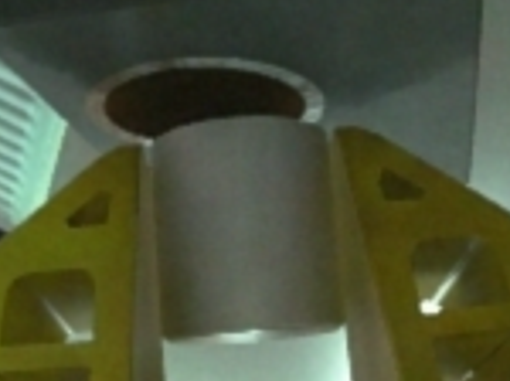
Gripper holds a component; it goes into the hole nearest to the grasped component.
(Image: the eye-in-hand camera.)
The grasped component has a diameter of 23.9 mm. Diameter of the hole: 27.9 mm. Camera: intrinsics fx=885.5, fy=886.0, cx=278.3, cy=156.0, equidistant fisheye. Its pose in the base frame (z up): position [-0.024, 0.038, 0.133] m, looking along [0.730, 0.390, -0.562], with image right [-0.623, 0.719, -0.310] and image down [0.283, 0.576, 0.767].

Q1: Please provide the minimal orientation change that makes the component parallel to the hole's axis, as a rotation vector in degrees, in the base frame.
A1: [6, -2, 1]

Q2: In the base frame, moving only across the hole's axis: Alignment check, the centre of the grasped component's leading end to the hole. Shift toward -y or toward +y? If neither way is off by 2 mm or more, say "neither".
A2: -y

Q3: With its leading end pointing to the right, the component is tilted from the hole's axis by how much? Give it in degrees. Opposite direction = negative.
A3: -4

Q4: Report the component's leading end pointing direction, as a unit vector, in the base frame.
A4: [-0.04, -0.52, -0.85]

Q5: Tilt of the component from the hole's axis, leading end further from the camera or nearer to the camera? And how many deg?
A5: 5° nearer

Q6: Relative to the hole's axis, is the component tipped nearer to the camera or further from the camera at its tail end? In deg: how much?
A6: 5° further

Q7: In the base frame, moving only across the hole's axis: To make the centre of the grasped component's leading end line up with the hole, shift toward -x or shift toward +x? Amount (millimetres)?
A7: 2.7 mm +x
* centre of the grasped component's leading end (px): (239, 144)
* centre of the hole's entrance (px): (204, 110)
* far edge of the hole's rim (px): (206, 146)
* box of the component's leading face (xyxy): [150, 116, 327, 166]
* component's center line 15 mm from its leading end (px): (247, 254)
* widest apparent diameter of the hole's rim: 204 px
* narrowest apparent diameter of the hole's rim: 80 px
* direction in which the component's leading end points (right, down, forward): [-0.09, -0.96, 0.25]
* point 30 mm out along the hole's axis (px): (206, 329)

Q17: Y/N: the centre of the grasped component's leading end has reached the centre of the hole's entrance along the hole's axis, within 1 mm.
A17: no
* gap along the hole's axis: 5.0 mm
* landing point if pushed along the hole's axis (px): (238, 110)
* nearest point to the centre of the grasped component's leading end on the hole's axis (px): (204, 144)
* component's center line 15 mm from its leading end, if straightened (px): (241, 252)
